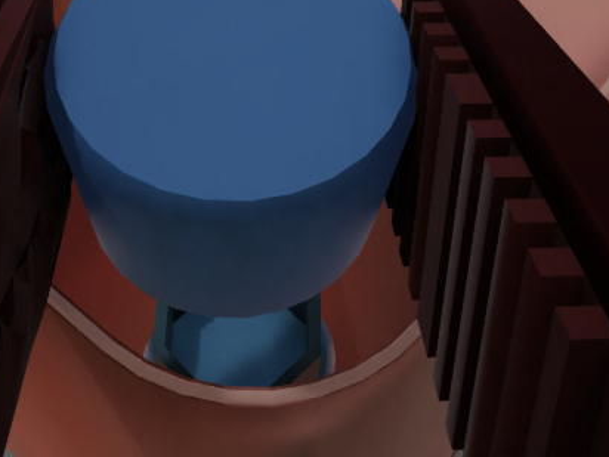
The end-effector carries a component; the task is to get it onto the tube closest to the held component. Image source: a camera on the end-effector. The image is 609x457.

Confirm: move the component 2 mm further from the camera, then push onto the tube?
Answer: No. Swing the component's tail end 3.9° further from the camera, pivoting on its lower end. Then make that move, and guide it straight on.

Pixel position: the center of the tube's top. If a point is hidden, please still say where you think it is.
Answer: [238, 319]

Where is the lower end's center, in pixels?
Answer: [233, 192]

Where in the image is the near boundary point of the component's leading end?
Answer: [236, 325]

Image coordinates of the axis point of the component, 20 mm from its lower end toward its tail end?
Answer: [234, 55]

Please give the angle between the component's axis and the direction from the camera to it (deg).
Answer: 30.4°

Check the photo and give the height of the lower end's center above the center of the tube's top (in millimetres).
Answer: 29 mm

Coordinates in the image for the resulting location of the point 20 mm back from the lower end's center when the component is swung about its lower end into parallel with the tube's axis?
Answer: [230, 41]

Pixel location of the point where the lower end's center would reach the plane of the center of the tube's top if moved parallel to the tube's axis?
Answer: [237, 334]

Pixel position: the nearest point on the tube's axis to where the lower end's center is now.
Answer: [235, 176]
